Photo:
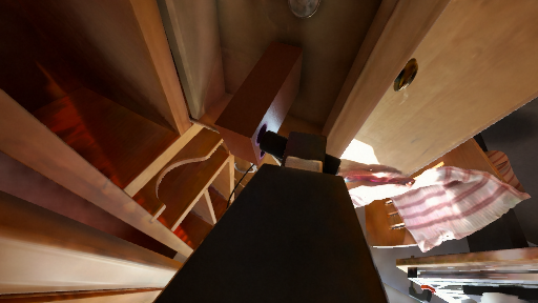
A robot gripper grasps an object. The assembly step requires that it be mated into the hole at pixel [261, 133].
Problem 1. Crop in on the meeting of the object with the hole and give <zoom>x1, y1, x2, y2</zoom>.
<zoom>200, 80, 350, 230</zoom>
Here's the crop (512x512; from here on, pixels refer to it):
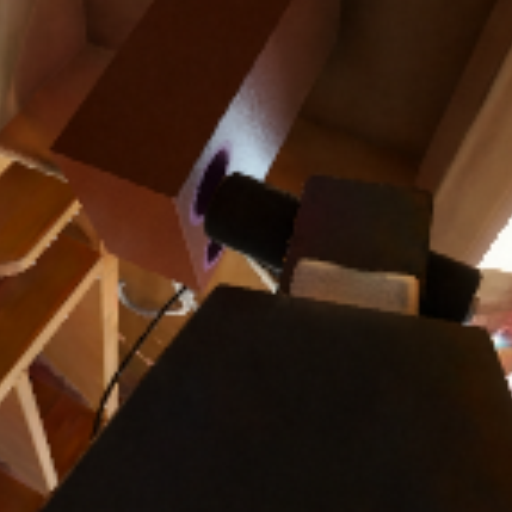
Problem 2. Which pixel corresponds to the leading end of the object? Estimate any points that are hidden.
(219, 203)
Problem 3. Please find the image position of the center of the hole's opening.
(211, 182)
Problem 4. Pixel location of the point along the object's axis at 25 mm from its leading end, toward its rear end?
(337, 250)
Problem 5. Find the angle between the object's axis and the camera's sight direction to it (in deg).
68
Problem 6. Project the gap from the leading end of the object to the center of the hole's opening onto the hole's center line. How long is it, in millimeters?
5.6 mm
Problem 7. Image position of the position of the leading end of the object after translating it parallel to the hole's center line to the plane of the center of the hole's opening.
(193, 193)
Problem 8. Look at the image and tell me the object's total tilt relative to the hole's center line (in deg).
6
